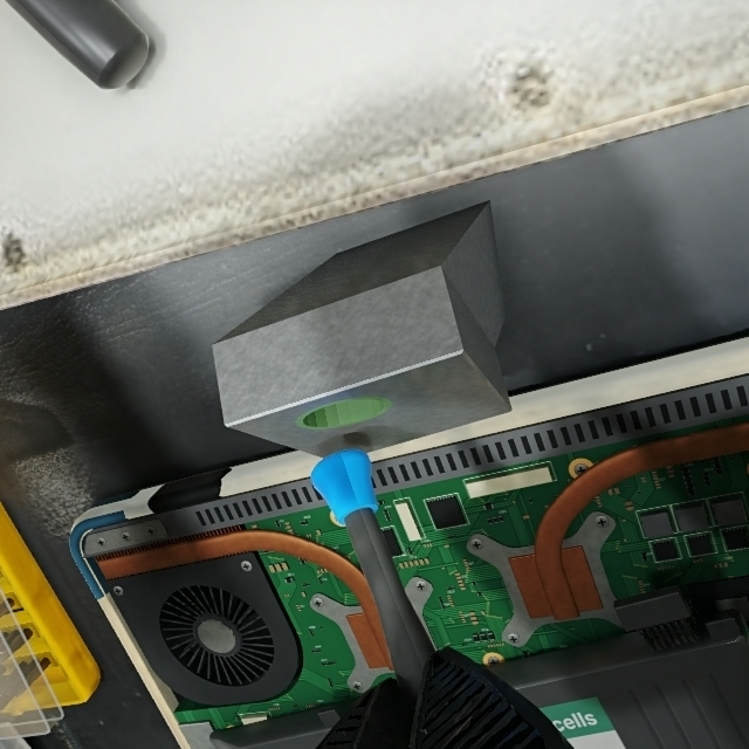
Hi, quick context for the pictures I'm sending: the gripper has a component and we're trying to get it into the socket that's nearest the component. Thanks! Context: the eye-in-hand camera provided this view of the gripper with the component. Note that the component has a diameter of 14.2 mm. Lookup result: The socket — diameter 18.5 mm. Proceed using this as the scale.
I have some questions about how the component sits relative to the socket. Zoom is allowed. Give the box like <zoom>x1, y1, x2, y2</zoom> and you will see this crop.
<zoom>170, 310, 490, 630</zoom>
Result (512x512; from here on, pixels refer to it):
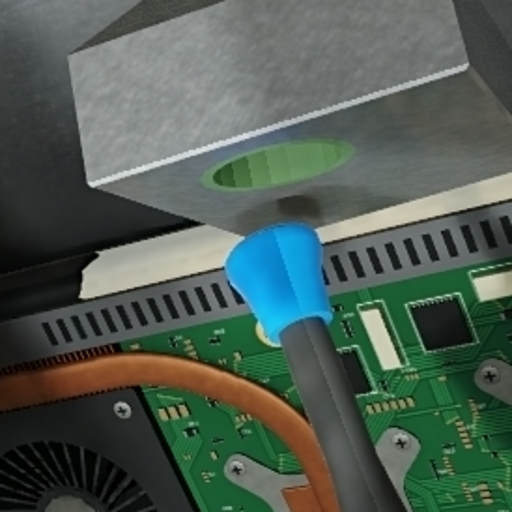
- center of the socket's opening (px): (278, 166)
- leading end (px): (269, 245)
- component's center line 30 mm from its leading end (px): (343, 438)
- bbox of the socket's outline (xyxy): [212, 143, 343, 187]
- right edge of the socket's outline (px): (343, 152)
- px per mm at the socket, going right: 7.2
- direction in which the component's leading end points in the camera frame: [-0.36, -0.80, 0.49]
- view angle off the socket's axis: 75°
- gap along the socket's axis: 8.3 mm
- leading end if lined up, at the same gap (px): (290, 223)
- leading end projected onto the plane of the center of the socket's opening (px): (258, 191)
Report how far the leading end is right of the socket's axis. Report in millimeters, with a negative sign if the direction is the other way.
-3.6
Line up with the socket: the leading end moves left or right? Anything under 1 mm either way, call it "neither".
right
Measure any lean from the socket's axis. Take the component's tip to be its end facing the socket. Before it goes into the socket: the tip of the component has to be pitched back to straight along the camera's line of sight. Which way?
Toward the lens
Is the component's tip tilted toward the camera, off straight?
No.
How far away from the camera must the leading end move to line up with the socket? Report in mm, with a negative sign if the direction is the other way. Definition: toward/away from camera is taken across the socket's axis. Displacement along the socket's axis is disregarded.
-11.2
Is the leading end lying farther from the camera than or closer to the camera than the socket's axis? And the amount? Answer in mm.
farther, 11.2 mm
